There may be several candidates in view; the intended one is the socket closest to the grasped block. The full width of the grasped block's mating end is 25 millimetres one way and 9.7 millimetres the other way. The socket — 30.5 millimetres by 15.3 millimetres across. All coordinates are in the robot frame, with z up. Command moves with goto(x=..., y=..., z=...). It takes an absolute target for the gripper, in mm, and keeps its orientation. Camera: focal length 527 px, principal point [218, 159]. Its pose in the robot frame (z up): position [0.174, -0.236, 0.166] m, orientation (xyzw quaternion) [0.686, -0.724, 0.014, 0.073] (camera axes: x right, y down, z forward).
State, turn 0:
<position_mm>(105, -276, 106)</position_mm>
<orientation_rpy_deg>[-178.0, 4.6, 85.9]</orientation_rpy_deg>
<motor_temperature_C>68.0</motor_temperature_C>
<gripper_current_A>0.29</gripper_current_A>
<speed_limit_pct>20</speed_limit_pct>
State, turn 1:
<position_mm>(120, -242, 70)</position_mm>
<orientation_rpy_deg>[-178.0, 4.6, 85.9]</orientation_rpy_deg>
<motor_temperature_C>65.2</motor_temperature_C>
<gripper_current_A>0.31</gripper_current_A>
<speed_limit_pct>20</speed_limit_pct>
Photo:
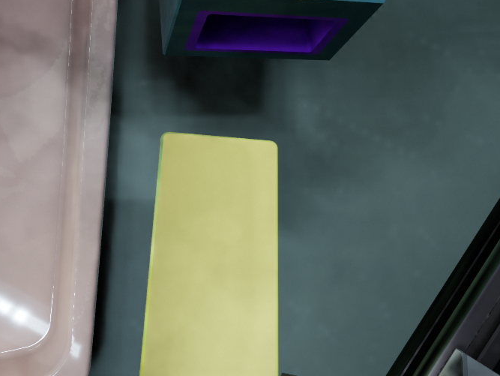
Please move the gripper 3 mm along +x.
goto(x=123, y=-242, z=70)

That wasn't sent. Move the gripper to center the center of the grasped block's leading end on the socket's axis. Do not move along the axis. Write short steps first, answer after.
Now at (120, -242, 70)
Move by (0, -13, 1)
x: 120 + 0 = 120
y: -242 - 13 = -255
z: 70 + 1 = 71
Answer: goto(x=120, y=-255, z=71)
